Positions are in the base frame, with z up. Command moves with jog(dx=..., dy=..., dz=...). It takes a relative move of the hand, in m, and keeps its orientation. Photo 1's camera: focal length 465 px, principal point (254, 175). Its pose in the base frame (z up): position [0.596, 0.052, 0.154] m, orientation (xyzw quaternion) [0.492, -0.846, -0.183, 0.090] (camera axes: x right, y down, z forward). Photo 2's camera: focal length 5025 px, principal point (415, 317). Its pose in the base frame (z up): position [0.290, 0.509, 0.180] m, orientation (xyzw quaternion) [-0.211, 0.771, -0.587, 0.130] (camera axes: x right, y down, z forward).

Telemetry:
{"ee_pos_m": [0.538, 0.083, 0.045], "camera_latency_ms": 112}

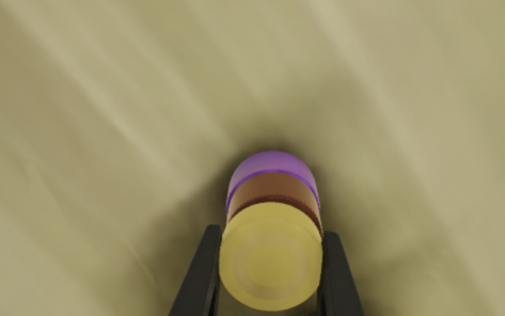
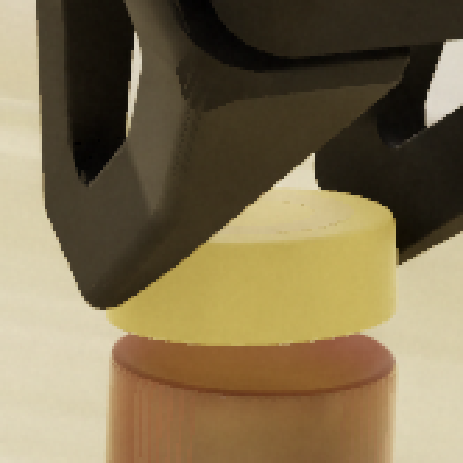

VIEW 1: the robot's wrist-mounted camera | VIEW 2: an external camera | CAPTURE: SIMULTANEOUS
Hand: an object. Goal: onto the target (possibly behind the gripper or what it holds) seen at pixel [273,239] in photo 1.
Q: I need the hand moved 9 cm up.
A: jog(dx=0.000, dy=0.000, dz=0.090)
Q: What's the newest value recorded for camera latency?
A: 112 ms
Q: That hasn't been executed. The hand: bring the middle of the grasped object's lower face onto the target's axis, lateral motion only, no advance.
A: jog(dx=0.000, dy=-0.001, dz=0.000)
